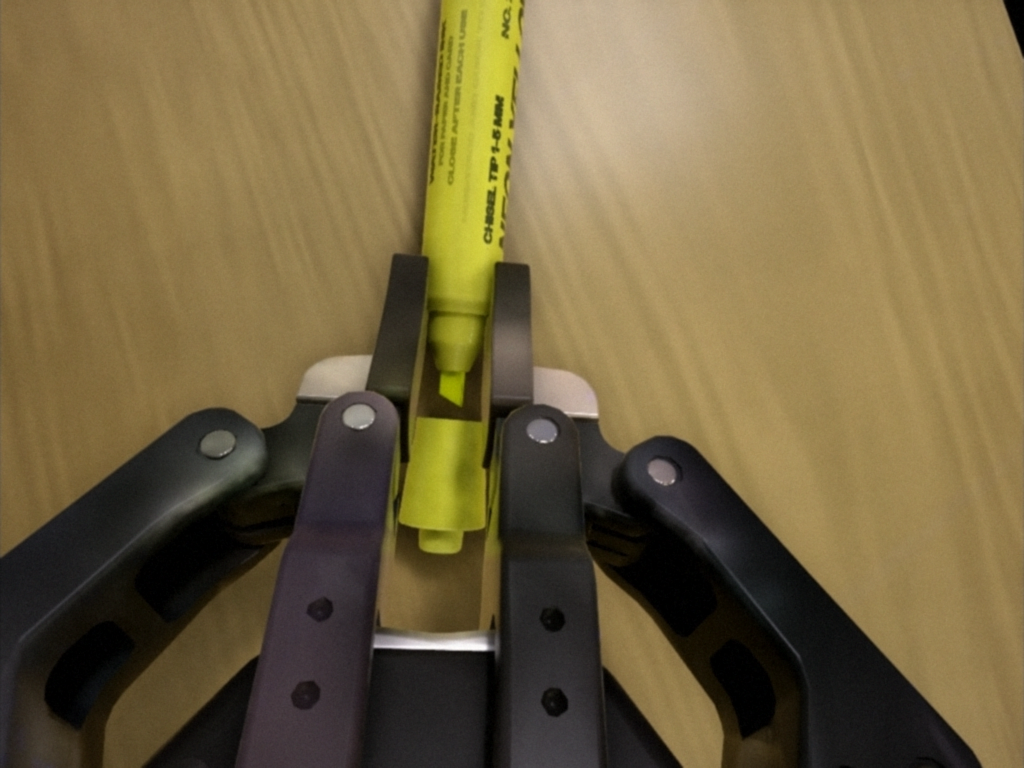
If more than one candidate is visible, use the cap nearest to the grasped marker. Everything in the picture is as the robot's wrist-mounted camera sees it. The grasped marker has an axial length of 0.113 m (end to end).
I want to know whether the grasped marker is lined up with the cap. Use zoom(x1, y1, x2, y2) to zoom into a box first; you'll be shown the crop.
zoom(380, 260, 550, 430)
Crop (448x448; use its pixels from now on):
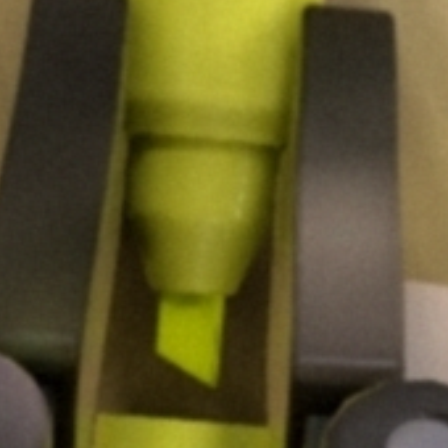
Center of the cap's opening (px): (187, 421)
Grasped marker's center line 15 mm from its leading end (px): (212, 199)
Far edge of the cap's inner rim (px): (187, 421)
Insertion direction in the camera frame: [-0.08, 0.99, -0.07]
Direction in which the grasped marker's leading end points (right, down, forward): [-0.09, 0.99, 0.06]
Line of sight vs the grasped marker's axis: 84 degrees
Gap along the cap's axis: 3 mm
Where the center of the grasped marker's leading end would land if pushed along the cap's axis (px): (193, 421)

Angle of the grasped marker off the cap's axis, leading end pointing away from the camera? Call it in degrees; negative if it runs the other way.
8

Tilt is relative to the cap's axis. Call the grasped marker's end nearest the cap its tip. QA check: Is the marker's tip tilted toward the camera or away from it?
The tip is tilted 8° away from the camera.

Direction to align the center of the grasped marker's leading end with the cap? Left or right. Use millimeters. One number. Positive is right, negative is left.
0
